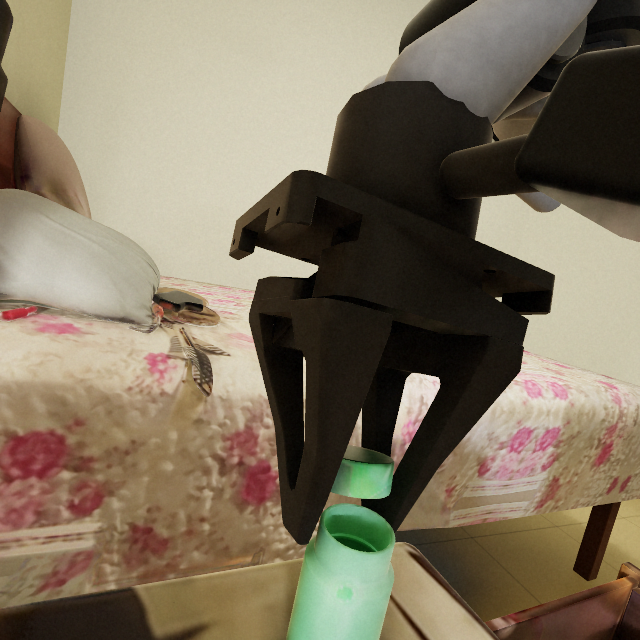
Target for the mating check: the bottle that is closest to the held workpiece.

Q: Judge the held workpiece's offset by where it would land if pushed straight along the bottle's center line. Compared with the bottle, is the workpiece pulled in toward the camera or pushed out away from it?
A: Pushed out

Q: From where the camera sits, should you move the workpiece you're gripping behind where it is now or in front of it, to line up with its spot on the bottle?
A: In front

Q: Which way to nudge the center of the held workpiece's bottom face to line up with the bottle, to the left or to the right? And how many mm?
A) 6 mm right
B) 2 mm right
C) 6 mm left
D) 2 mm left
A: A

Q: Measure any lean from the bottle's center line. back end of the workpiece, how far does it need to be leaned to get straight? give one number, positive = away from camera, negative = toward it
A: -15°

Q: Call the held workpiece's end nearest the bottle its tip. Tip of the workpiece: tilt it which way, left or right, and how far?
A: 5° to the left

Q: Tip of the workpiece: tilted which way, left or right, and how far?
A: 5° to the right

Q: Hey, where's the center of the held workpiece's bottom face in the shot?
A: x=347, y=484

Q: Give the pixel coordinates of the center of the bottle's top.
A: x=357, y=526

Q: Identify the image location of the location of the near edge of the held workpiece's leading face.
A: x=342, y=496

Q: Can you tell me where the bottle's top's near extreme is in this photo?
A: x=352, y=551

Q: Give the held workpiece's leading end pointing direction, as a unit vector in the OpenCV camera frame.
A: [-0.17, 0.98, -0.14]

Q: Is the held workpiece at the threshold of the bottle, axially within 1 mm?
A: No

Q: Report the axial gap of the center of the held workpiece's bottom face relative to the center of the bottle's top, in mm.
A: 8 mm

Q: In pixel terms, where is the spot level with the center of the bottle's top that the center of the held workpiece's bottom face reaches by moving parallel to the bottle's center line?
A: x=342, y=506
